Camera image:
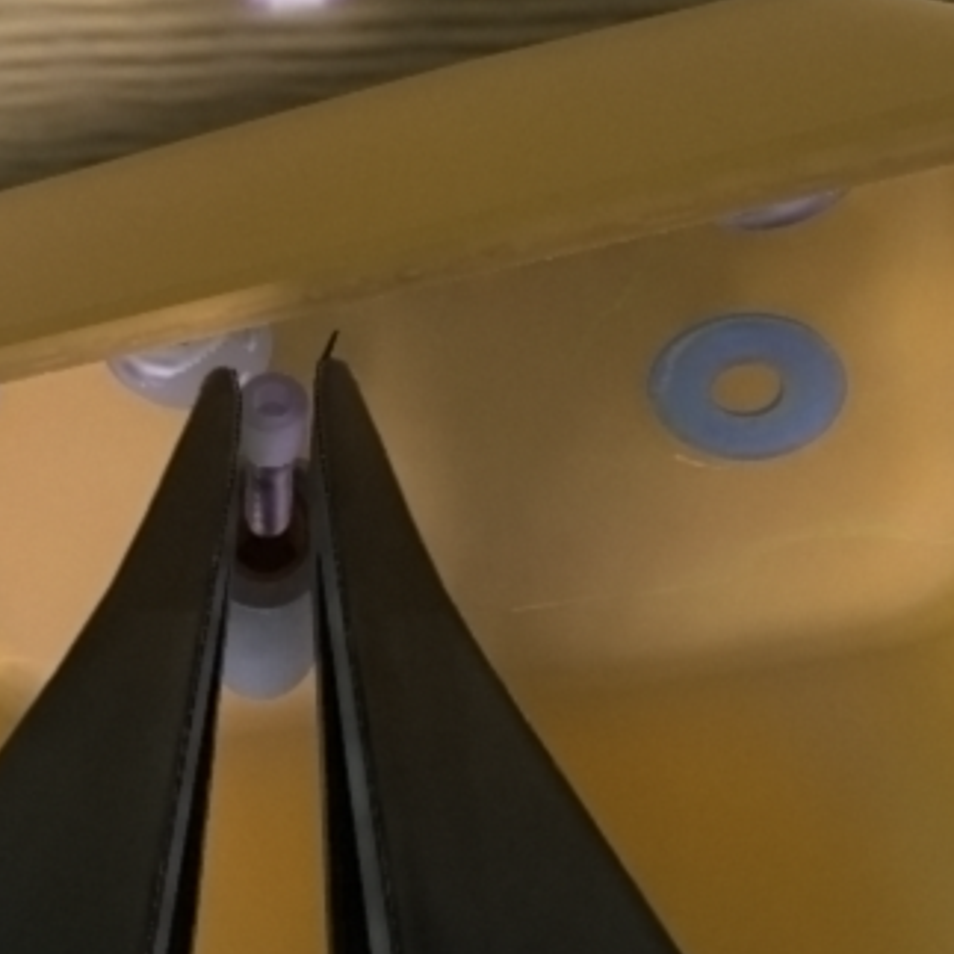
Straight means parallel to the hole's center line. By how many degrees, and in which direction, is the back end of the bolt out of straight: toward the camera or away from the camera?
8°, away from the camera
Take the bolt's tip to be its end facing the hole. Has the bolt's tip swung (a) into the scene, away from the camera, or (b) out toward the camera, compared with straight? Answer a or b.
b
